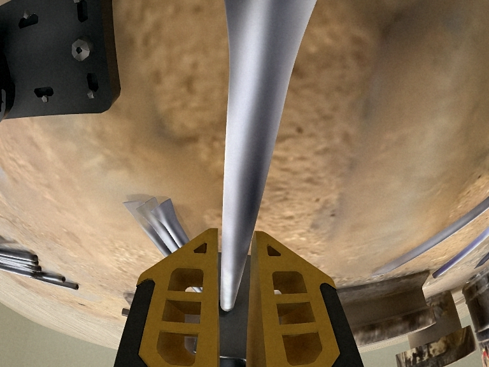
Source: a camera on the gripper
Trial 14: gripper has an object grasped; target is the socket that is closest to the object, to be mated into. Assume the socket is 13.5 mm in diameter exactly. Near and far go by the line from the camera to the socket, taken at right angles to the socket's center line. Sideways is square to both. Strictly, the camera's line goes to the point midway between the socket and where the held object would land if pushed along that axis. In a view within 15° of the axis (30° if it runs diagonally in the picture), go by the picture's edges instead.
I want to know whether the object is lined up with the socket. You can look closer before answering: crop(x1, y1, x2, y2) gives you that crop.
crop(180, 267, 280, 367)
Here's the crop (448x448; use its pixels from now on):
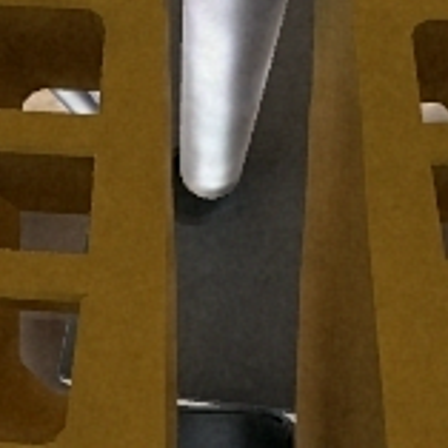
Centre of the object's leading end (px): x=210, y=170
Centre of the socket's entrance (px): x=193, y=184
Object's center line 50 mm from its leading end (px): x=220, y=103
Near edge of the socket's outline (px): x=206, y=215
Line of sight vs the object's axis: 11.7°
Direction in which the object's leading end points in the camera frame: [-0.09, 0.64, 0.76]
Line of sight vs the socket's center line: 17.8°
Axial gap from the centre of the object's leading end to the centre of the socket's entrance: 1.0 mm
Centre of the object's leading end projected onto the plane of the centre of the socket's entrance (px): x=211, y=171
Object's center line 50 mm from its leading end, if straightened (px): x=174, y=73
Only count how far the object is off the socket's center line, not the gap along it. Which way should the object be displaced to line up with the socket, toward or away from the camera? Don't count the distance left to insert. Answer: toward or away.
toward
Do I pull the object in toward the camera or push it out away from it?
Pull it in toward the camera, 1.2 mm.
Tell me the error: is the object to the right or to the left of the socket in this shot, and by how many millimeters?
To the right, 4.0 millimeters
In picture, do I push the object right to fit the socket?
No
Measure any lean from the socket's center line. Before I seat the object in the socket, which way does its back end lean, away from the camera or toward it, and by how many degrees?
Toward the camera, by 7.9 degrees.
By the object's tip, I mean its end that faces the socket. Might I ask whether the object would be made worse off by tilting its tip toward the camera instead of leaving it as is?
No
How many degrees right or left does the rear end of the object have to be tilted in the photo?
5.3° left.
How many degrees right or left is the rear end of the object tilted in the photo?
5.3° right.
